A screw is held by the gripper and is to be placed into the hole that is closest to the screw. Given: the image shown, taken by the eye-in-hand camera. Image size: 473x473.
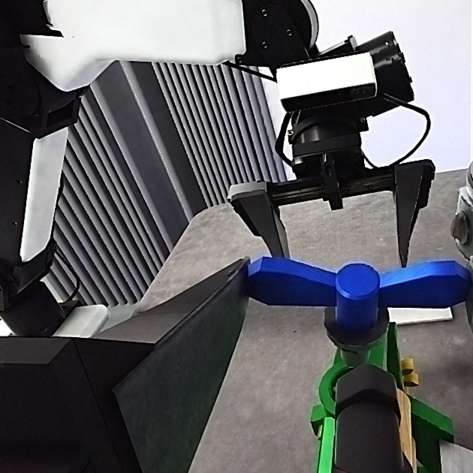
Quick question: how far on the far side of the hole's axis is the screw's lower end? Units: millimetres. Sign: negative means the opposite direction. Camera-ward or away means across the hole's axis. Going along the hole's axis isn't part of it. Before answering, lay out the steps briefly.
Lower end at [355, 355], hole at [352, 384]
Gap along the axis ≈ 15.2 mm
Pushed straight in, it lands at [360, 379]
Its miss has a component of 3.7 px farther from the camera
Scale that way ≈ 1.91 px/mm
Offset = 3.7 / 1.91 = 1.9 mm
=> +1.9

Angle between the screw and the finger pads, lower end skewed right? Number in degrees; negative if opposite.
+1

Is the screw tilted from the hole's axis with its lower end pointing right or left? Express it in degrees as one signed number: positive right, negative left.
-6

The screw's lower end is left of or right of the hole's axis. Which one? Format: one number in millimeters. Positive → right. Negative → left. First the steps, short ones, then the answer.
Lower end at [355, 355], hole at [352, 384]
Gap along the axis ≈ 15.2 mm
Pushed straight in, it lands at [360, 379]
Its miss has a component of 8.7 px right
Scale that way ≈ 2.3 px/mm
Offset = 8.7 / 2.3 = 3.8 mm
=> +3.8

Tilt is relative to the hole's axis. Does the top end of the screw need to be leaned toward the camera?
No

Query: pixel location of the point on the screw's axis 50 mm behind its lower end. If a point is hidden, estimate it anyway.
[357, 283]

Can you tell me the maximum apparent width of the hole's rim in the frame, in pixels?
47 px

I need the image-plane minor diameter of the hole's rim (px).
39 px

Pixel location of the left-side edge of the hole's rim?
[329, 390]
